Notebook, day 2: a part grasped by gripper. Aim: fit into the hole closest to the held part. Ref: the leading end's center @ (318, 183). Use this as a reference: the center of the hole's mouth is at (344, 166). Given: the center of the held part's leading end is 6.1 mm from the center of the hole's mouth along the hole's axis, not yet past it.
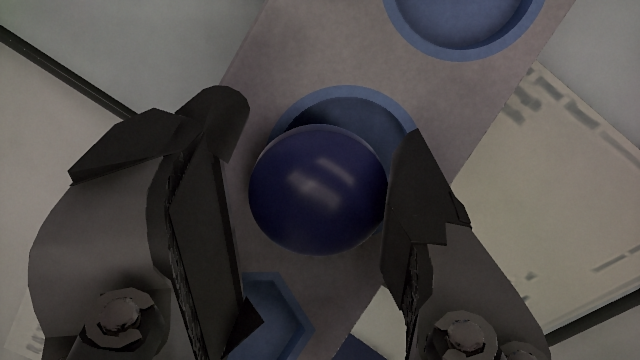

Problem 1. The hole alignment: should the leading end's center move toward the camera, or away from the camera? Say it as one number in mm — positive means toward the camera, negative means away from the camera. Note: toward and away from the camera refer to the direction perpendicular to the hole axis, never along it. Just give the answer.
0.4
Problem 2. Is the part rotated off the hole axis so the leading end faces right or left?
Right
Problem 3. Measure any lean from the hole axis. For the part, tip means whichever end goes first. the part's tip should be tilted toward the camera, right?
no
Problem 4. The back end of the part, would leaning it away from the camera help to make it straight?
No
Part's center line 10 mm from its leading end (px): (318, 204)
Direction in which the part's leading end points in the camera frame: [0.00, -0.42, 0.91]
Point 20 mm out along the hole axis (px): (355, 193)
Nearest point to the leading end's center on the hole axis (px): (347, 173)
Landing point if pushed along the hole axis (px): (316, 176)
